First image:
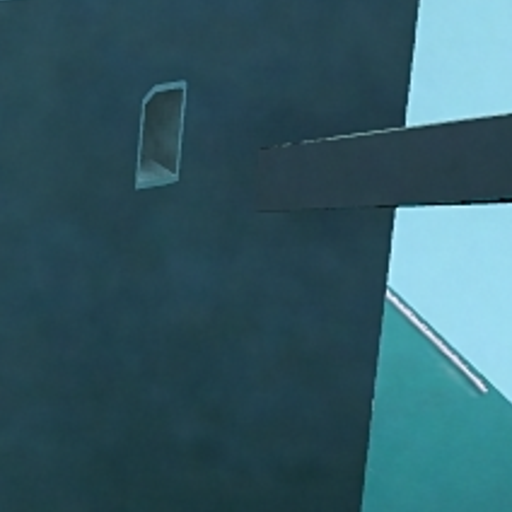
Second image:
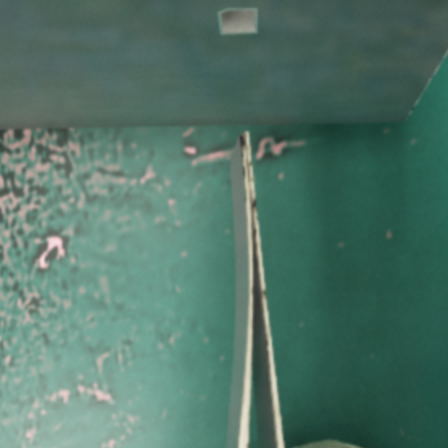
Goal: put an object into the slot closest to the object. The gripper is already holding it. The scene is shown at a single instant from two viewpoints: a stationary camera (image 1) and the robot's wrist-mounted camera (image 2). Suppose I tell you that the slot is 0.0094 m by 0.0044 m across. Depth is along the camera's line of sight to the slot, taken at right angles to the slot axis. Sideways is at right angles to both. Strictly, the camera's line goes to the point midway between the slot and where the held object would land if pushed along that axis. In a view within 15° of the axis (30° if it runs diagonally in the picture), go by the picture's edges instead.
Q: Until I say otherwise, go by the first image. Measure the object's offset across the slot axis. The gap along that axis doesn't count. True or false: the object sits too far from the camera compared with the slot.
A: False
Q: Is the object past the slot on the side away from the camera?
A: No
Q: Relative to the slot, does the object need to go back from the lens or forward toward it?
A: Back from the lens, 1 mm.
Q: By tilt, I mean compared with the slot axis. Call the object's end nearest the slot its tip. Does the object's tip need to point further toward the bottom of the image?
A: No
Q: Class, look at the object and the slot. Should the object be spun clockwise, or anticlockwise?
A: anticlockwise
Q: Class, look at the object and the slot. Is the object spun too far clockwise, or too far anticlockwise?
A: clockwise
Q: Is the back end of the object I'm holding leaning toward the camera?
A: Yes.
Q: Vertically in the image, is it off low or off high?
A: High
